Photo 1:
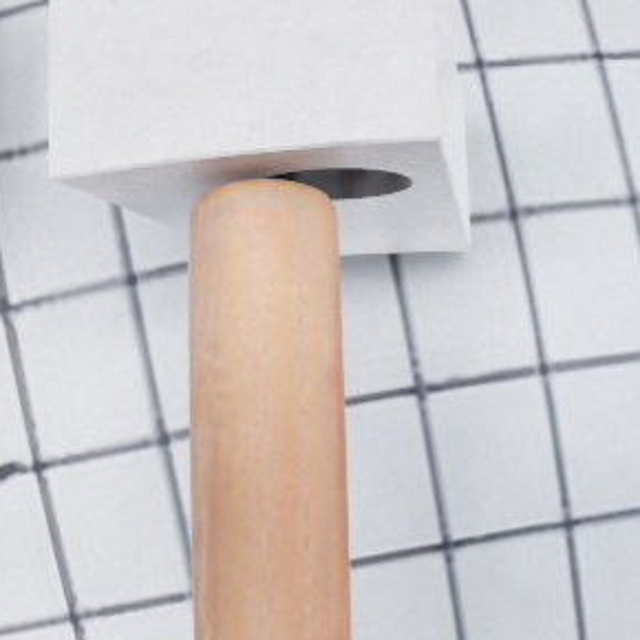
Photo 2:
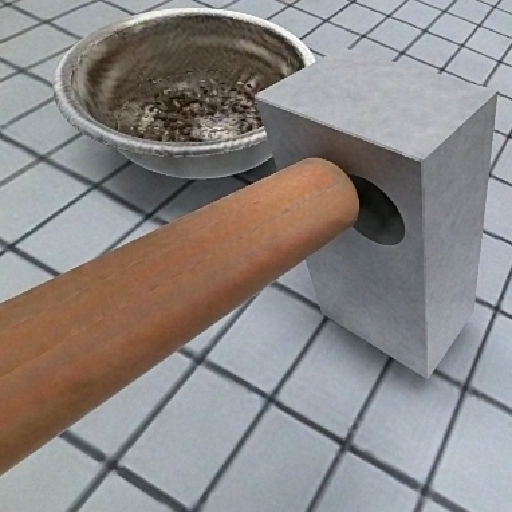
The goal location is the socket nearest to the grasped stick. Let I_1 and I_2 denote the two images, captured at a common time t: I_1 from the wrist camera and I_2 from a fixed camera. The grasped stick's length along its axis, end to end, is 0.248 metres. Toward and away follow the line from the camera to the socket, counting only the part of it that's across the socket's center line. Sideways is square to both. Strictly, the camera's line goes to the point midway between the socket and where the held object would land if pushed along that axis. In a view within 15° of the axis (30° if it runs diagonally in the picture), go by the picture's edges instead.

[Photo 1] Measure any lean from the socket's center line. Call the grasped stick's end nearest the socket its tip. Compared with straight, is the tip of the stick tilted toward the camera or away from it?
The tip is tilted 13° away from the camera.

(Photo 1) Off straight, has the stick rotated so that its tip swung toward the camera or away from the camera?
Away from the camera

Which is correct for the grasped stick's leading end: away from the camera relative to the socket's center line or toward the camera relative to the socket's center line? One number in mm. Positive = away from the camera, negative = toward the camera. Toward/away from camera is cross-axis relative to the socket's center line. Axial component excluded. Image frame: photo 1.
-2.3

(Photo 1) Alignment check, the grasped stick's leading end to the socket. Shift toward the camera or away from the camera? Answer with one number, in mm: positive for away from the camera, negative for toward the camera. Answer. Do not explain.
2.3
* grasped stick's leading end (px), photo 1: [261, 200]
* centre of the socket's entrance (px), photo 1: [331, 185]
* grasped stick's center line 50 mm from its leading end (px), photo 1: [267, 466]
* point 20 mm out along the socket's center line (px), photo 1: [335, 289]
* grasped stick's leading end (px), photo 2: [330, 191]
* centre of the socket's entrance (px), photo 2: [367, 211]
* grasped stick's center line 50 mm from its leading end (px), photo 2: [195, 270]
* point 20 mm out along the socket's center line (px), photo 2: [325, 249]
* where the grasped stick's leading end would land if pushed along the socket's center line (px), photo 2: [336, 186]
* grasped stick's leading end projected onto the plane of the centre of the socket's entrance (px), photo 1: [261, 185]
